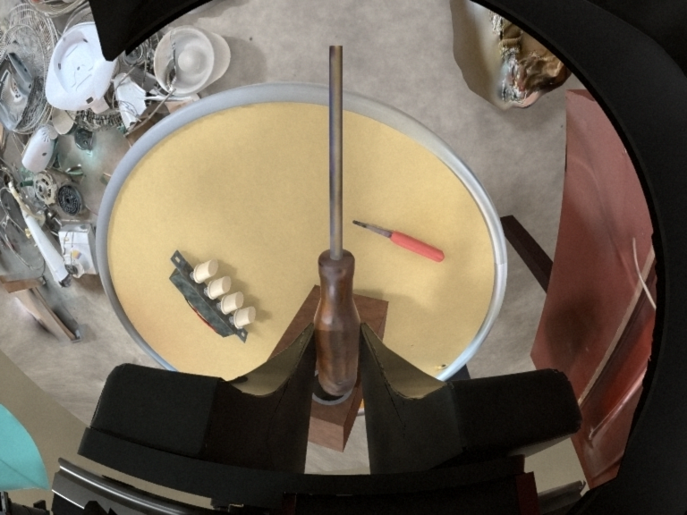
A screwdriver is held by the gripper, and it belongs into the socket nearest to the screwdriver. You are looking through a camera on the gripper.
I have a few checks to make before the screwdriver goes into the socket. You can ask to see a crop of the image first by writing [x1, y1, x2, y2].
[280, 280, 450, 450]
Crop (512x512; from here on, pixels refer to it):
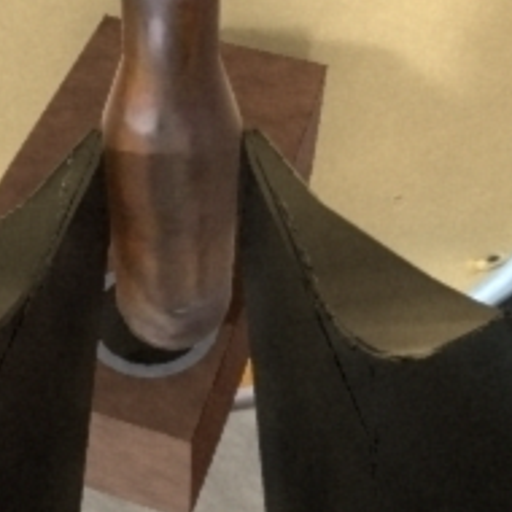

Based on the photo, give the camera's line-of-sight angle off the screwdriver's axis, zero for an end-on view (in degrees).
34.0°

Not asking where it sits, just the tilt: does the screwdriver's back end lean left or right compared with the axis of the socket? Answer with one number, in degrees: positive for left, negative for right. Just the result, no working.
-0.1

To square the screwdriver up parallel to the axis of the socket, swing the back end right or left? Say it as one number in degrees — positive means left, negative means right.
0.1

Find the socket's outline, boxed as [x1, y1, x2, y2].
[94, 272, 206, 365]

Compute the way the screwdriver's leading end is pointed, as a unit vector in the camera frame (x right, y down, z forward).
[-0.01, 0.84, 0.54]

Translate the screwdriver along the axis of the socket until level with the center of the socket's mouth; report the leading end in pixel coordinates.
(173, 326)

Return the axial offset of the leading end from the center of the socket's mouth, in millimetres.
4.9 mm

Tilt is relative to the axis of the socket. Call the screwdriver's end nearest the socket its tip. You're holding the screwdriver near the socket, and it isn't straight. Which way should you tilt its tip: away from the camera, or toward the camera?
away

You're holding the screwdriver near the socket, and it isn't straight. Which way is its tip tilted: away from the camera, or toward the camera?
toward

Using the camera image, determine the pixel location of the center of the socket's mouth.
(150, 317)

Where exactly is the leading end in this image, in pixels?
(173, 313)

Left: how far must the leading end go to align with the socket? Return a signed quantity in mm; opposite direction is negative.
4.5

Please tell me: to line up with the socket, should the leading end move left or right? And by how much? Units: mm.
Left, 4.5 mm

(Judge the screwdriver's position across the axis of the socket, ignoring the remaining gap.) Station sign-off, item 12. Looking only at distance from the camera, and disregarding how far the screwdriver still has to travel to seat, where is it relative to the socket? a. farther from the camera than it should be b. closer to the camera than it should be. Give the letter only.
b

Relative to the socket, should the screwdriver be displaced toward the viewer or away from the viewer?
Away from the viewer

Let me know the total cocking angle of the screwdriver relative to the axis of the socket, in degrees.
2.3°

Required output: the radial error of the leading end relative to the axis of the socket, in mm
5.0 mm
